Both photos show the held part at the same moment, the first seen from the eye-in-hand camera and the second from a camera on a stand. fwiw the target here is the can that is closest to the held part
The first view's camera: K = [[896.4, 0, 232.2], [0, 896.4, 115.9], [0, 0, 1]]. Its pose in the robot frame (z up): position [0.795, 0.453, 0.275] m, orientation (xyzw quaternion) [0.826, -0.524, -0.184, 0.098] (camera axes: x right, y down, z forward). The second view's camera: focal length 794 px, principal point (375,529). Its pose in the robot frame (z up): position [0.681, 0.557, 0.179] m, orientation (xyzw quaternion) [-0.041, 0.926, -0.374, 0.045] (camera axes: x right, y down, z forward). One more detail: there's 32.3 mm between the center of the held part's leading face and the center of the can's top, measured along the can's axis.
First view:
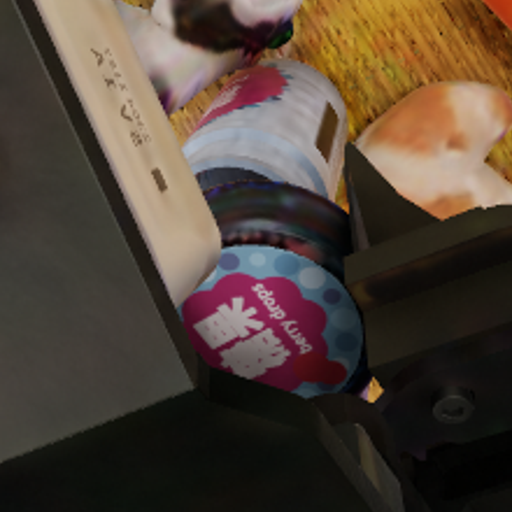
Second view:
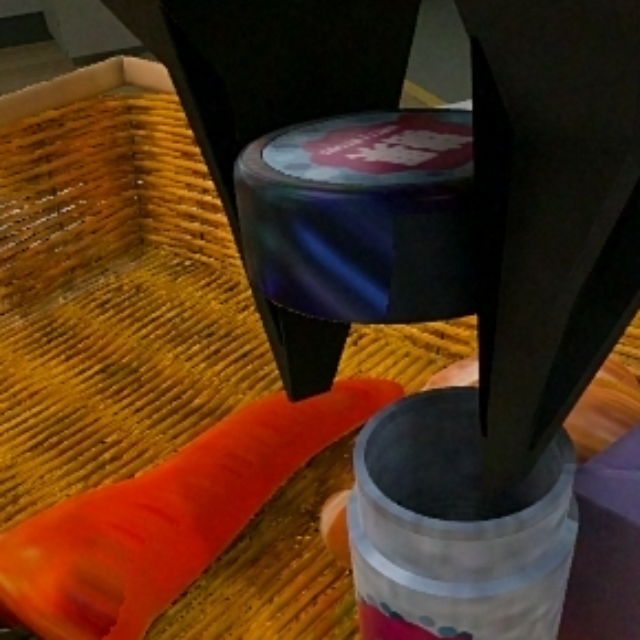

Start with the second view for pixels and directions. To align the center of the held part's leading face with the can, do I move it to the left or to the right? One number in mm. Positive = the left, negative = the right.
-10.5
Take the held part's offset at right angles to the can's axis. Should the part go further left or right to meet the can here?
right
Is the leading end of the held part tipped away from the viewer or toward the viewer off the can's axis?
Toward
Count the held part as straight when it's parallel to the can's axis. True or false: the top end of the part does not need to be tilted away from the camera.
True
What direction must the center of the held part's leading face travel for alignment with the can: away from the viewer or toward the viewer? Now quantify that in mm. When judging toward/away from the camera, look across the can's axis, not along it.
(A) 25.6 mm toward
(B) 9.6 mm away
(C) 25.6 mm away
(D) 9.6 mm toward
D
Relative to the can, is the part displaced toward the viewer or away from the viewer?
Away from the viewer
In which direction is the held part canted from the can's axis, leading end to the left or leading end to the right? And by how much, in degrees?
0°
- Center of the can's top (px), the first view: (233,233)
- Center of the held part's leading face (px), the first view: (261,285)
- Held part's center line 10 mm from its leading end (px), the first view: (258,313)
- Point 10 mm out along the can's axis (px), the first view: (225,253)
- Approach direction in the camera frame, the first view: [0.20, -0.35, 0.91]
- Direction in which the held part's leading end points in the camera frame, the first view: [0.09, -0.39, 0.92]
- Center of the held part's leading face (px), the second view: (401,259)
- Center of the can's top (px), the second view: (463,451)
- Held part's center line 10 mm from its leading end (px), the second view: (399,194)
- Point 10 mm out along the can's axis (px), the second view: (464,406)
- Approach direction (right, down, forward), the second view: [0.05, 0.70, 0.72]
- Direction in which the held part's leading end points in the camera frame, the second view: [0.05, 0.77, 0.63]
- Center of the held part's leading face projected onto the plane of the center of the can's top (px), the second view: (406,419)
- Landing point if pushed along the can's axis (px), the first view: (285,214)
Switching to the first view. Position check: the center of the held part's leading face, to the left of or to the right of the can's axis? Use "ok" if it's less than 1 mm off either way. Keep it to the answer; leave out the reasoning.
Right
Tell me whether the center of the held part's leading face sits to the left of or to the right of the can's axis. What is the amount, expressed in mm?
Right, 10.0 mm
